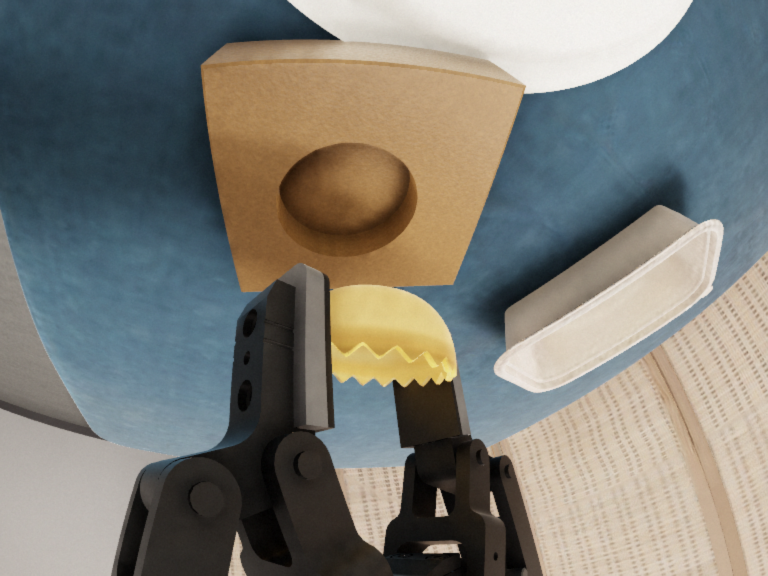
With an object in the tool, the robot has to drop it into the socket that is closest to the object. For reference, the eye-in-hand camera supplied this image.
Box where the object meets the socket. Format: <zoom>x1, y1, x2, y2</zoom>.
<zoom>110, 100, 460, 450</zoom>
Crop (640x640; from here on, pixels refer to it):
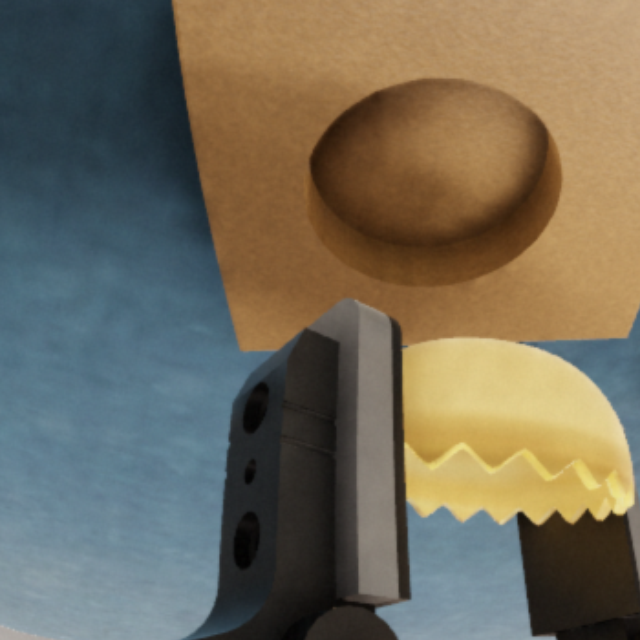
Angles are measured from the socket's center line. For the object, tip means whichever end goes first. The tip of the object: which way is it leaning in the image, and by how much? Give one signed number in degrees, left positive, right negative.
-13°
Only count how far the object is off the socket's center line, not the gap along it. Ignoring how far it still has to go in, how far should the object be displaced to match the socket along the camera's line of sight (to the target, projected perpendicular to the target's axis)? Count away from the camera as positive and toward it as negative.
-6.8 mm
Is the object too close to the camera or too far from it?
Too far
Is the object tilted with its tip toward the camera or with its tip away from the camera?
It's tilted 16° with its tip toward the camera.
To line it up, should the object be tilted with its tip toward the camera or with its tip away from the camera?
Tilt it 16° with its tip away from the camera.
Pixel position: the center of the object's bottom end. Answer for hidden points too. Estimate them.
(484, 367)
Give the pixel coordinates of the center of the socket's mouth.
(434, 194)
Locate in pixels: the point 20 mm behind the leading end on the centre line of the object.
(474, 492)
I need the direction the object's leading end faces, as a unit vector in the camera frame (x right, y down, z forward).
[0.07, -0.91, 0.40]
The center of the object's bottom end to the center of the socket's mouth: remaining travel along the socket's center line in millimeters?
37.1 mm
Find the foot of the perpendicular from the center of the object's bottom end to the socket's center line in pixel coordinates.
(455, 344)
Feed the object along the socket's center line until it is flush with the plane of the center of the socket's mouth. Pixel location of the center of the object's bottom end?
(458, 218)
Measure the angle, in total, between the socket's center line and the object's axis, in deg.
20°
